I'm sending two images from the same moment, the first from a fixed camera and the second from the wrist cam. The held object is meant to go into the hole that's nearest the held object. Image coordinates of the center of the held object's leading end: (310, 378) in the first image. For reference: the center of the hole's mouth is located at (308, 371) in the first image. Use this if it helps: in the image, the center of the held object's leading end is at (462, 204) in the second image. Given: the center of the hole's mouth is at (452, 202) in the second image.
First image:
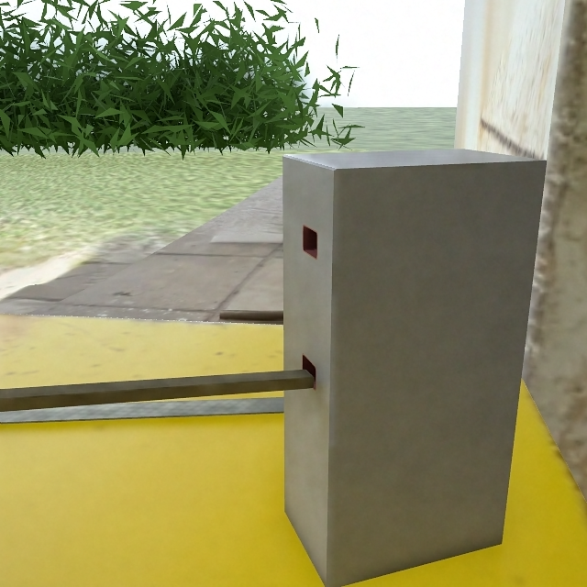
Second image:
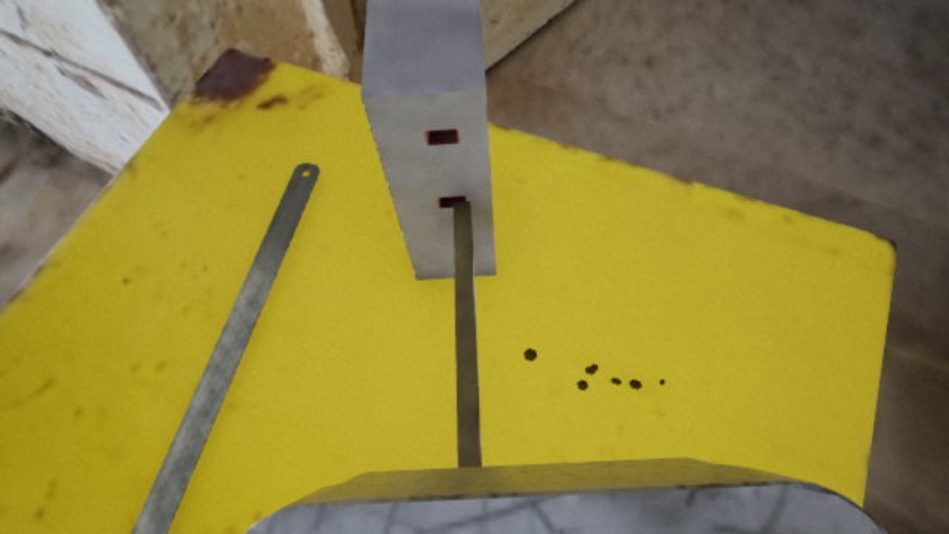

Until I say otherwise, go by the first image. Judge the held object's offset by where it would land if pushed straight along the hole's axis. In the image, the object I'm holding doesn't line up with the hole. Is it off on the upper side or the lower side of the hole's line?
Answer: lower

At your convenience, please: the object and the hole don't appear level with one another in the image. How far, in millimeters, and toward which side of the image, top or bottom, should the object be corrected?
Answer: Toward the top, 1.7 mm

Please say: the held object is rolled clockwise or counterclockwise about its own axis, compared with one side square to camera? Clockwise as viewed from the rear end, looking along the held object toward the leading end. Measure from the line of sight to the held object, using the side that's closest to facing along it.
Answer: clockwise

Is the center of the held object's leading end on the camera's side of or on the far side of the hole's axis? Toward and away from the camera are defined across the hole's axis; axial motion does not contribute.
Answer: camera's side

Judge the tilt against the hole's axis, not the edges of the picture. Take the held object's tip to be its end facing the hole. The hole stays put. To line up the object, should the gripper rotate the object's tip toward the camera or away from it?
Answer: Rotate the tip 2° toward the camera.
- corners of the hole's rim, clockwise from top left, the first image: (302, 353), (315, 367), (315, 390), (302, 375)
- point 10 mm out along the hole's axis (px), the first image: (271, 377)
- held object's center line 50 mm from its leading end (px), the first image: (98, 393)
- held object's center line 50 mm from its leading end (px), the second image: (465, 331)
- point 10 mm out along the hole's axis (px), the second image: (453, 226)
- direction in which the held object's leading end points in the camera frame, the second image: [-0.03, -0.83, 0.56]
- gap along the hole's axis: 1.0 mm
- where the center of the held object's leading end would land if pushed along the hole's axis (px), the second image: (462, 201)
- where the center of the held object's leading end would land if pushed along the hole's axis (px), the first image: (313, 378)

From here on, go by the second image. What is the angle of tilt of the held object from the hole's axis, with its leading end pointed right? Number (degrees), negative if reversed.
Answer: 0
